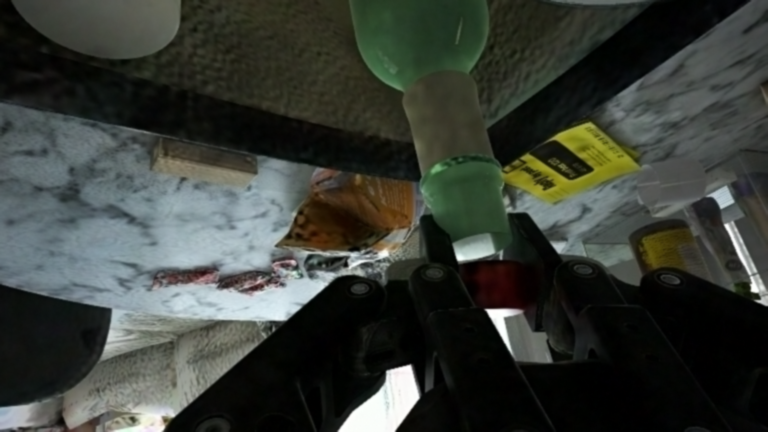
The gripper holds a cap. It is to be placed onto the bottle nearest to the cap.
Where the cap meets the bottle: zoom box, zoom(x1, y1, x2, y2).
zoom(420, 190, 570, 340)
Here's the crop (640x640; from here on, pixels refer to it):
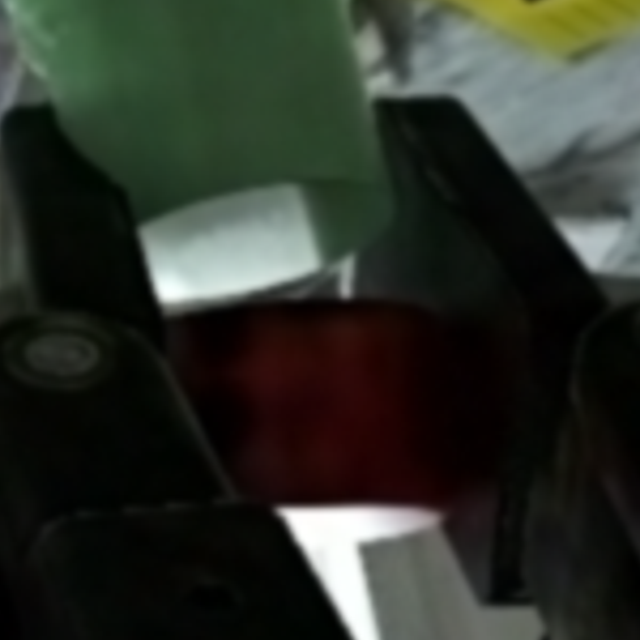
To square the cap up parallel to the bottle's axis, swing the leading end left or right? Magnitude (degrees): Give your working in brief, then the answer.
Leading end at [265, 337]
10 mm back along its center line: [280, 481]
If it were straight, that would be at [298, 476]
The difference has a component of 18.7 px left
At about 14.94 px/mm, that's 18.7 / 14.94 = 1.3 mm
Its tail end leans asin(1.3 / 10) = 7° that way, so its leading end points right
Answer: 7° left
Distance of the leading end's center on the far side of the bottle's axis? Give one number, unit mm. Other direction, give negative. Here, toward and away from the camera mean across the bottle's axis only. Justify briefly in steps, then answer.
Leading end at [265, 337], bottle at [244, 245]
Gap along the axis ≈ 6.8 mm
Pushed straight on, it lands at [243, 247]
Its miss has a component of 1.7 px away from the camera
Scale that way ≈ 4.63 px/mm
Offset = 1.7 / 4.63 = 0.4 mm
Answer: 0.4
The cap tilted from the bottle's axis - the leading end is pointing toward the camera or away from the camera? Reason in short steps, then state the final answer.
If it were straight, the cap would be seen about 73° from end-on
It's seen about 78° from end-on
Its tail end leans 78 - 73 = 5° away from the camera, so its leading end points toward the camera
Answer: toward
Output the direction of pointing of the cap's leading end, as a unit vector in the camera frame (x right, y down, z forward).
[-0.05, -0.95, 0.32]
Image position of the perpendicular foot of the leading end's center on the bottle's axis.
[266, 335]
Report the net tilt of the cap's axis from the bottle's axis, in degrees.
8
